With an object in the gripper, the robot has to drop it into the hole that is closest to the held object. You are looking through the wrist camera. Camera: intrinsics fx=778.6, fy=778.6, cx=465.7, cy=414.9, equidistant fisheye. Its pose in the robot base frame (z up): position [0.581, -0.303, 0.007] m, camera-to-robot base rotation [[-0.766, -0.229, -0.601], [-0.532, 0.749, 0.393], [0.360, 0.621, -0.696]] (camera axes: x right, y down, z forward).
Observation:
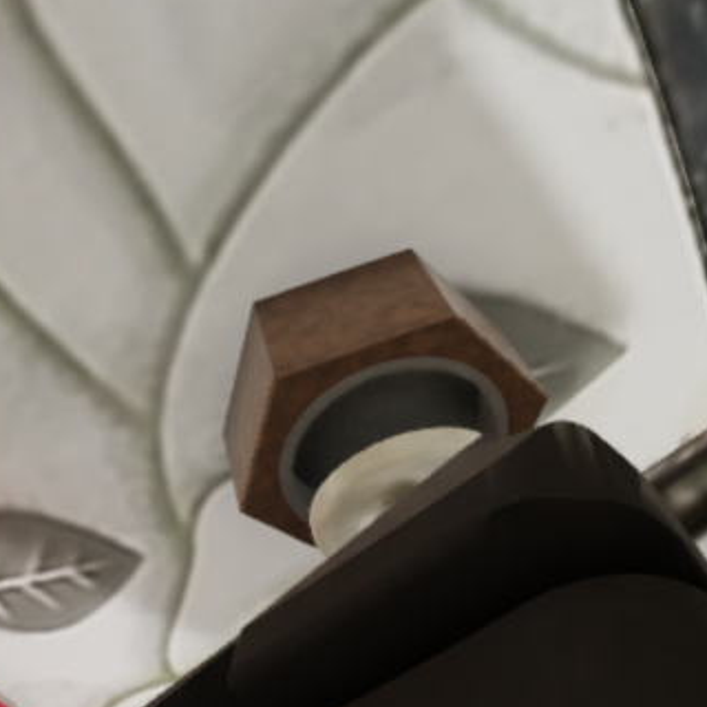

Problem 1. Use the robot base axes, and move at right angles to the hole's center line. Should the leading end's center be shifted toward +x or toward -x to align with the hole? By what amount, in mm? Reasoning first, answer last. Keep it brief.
Move to the right ≈ 0.7 mm, along [-0.66, -0.75, 0.00]
Move further from the camera ≈ -3.5 mm, along [-0.75, 0.66, 0.00]
x: 0.7 × -0.66 + -3.5 × -0.75 = 2.2 mm
Answer: +x, 2.2 mm
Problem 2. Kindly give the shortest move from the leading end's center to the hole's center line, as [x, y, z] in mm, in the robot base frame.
[2.1, -2.9, 0.0]
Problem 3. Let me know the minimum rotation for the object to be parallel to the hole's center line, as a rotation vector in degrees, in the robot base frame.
[8, 4, 0]
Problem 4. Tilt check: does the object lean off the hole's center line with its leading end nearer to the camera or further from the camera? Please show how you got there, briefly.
Leading end at [408, 493]
10 mm back along its center line: [430, 549]
If it were straight, that would be at [431, 543]
The difference has a component of 6.1 px further from the camera
At about 4.35 px/mm, that's 6.1 / 4.35 = 1.4 mm
Its back end leans asin(1.4 / 10) = 8° that way, so its leading end points nearer to the camera
Answer: Nearer
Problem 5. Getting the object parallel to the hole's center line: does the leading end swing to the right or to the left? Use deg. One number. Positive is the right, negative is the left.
-3
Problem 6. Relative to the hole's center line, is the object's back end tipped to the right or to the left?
Left
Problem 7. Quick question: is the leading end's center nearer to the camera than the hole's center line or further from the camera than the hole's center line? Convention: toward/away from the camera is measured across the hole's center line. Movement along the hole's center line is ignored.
Further
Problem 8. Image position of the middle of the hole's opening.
[397, 456]
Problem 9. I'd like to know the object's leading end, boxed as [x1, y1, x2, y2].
[308, 423, 504, 551]
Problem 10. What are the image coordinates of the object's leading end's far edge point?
[430, 538]
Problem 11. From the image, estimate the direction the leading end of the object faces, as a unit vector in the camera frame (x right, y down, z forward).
[-0.34, -0.73, 0.59]
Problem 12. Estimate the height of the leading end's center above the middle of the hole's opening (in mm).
4.3 mm
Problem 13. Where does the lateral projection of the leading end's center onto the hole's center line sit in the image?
[406, 476]
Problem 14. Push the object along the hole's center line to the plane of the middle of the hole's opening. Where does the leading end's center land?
[399, 473]
